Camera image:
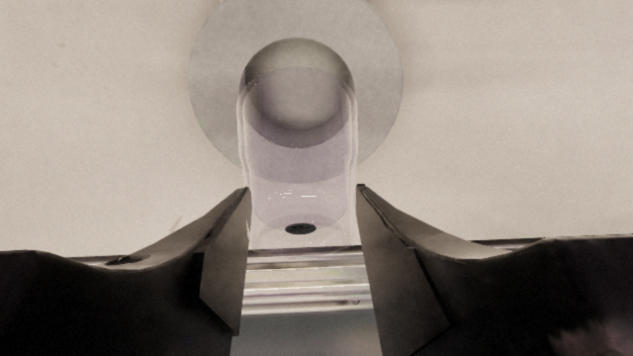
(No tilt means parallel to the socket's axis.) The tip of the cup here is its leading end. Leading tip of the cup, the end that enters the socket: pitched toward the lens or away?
Toward the lens

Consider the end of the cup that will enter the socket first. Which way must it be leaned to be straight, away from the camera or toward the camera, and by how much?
Away from the camera, 25°

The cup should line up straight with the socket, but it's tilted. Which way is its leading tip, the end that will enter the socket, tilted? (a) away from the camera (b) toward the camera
b

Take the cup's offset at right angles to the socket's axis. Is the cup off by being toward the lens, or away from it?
Away from the lens, 3.0 mm.

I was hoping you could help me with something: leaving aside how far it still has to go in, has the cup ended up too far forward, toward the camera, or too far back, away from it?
back
